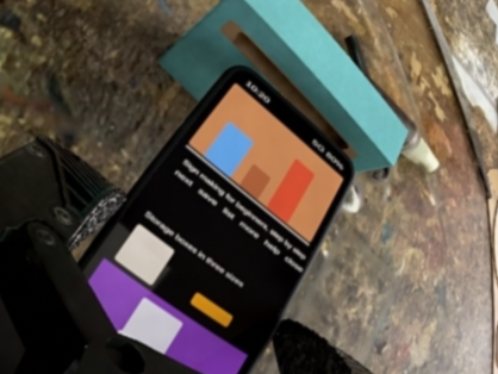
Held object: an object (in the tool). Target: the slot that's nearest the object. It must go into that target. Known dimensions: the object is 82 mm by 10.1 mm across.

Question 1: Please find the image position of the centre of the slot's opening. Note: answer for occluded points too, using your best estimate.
(293, 94)
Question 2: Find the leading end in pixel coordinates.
(298, 115)
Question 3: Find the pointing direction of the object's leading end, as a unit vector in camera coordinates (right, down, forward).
[0.48, -0.76, 0.44]
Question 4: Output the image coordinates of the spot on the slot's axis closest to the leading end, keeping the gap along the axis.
(283, 108)
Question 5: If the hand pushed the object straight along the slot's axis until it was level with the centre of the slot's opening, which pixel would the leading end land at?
(307, 101)
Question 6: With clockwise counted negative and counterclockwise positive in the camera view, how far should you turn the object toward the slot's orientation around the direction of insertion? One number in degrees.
-7.8°
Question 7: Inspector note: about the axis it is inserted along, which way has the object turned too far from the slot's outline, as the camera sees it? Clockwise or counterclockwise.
counterclockwise
